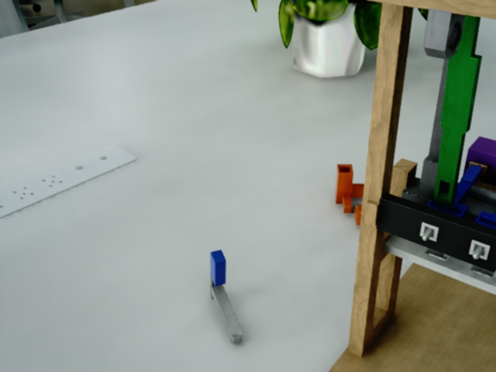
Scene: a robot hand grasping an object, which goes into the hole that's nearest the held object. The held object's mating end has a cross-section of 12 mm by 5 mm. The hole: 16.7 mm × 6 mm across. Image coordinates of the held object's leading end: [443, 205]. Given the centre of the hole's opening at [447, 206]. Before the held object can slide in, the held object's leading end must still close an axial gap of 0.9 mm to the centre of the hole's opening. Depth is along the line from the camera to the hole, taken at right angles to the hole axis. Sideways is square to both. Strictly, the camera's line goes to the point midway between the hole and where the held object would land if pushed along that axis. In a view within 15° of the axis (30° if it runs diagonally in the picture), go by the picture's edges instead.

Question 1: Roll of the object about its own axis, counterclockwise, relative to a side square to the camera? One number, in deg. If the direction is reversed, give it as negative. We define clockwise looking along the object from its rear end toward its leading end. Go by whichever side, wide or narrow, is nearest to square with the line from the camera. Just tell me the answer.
-24
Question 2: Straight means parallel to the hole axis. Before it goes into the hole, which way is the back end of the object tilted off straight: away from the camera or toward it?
The back end is tilted 5° toward the camera.
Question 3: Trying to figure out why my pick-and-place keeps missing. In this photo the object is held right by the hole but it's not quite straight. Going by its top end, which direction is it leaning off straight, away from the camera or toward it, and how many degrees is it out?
Toward the camera, 5°
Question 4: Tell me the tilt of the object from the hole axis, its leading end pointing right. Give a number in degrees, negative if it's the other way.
2
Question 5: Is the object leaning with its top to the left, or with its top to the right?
Top to the left
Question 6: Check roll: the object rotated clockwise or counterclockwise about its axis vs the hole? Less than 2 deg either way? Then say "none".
clockwise
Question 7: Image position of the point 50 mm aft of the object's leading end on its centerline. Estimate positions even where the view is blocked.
[453, 137]
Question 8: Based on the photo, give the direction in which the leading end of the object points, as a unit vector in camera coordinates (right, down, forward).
[0.09, 0.80, 0.59]
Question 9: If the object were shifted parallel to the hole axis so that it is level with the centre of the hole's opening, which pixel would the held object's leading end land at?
[443, 206]
